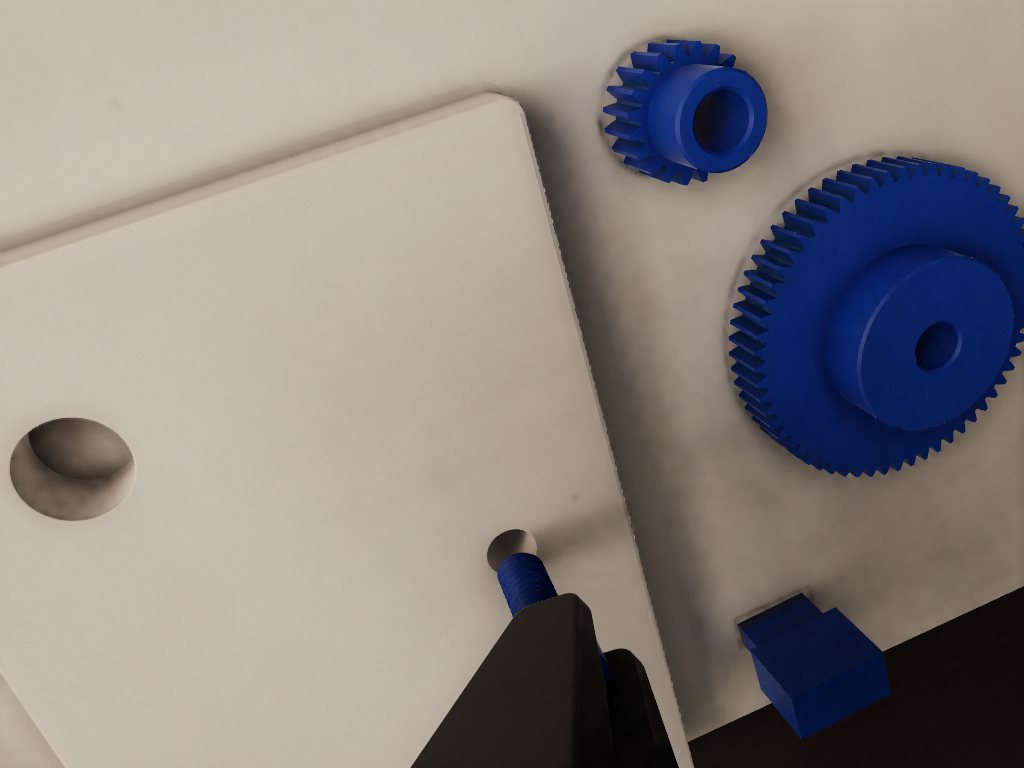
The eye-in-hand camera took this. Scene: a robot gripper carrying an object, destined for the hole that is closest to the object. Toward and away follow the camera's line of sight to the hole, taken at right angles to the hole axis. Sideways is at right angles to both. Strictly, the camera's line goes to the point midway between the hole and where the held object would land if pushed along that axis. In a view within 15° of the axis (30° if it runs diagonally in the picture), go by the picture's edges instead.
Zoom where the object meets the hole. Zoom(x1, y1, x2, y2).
zoom(440, 510, 570, 640)
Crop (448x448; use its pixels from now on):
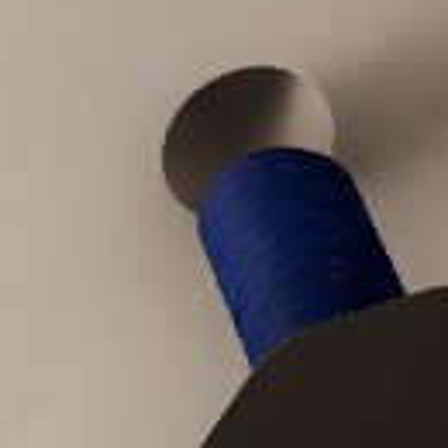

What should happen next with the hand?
Swing the object's tail end 3 deg right and 2 deg closer to the camera, pivoting on its leading end. Then push it straight in.

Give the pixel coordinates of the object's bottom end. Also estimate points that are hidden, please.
[276, 208]

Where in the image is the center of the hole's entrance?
[249, 146]

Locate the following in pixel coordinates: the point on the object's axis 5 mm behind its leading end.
[302, 268]

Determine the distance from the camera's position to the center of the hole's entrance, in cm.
16.8 cm

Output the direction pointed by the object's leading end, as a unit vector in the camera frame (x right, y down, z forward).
[-0.25, -0.41, 0.88]

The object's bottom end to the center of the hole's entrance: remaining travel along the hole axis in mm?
5 mm

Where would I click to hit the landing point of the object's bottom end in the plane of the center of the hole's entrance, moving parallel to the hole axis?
[247, 156]

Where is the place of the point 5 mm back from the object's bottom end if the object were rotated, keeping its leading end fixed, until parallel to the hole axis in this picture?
[305, 263]
